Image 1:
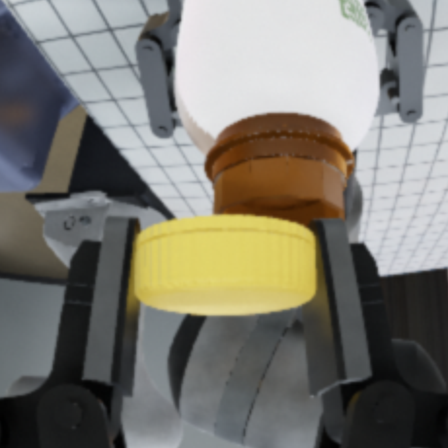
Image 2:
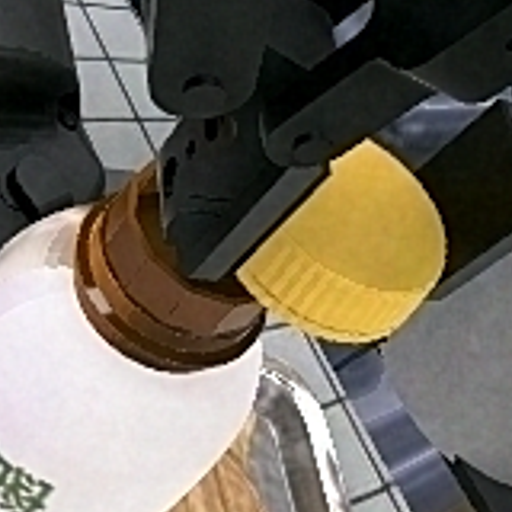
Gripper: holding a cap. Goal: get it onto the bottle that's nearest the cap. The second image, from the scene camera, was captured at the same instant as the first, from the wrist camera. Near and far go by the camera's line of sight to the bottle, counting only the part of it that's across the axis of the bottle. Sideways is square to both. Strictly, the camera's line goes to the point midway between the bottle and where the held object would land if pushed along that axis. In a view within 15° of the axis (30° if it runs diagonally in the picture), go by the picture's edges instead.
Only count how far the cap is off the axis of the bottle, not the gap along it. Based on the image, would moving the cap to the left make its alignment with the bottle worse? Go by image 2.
No
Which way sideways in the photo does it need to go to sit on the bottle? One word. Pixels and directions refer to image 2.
left
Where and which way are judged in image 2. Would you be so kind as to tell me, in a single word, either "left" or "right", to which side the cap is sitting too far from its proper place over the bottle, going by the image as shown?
right
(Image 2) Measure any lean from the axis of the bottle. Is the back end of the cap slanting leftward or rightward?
It slants leftward.
